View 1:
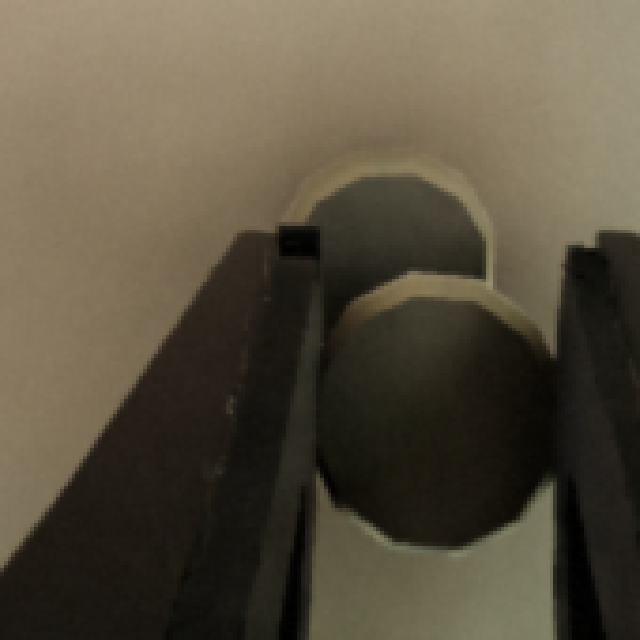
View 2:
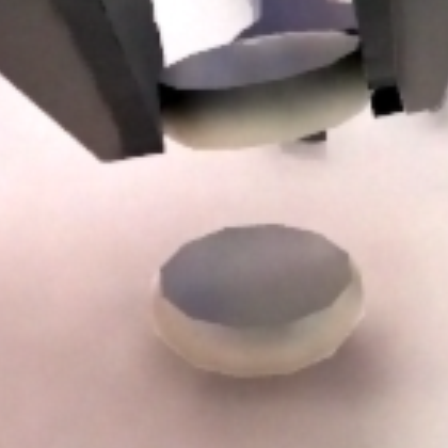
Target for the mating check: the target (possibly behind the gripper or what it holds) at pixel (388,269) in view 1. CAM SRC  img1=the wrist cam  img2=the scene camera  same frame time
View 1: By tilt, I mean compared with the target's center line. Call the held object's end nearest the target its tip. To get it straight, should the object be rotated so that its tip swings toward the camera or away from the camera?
Toward the camera
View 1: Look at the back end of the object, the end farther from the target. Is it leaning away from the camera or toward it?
Toward it
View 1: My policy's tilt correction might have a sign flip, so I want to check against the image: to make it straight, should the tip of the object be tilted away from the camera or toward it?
The tip should be tilted toward the camera.
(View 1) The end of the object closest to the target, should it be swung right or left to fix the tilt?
It should be swung left.
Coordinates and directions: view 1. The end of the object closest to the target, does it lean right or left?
It leans right.
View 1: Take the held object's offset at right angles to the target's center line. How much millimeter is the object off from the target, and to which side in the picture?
1 mm to the right
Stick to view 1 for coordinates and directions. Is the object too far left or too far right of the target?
right
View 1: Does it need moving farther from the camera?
No.
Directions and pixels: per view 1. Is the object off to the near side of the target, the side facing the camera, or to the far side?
far
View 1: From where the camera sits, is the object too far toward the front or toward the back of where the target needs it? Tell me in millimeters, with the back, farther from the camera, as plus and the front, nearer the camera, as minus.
+2 mm
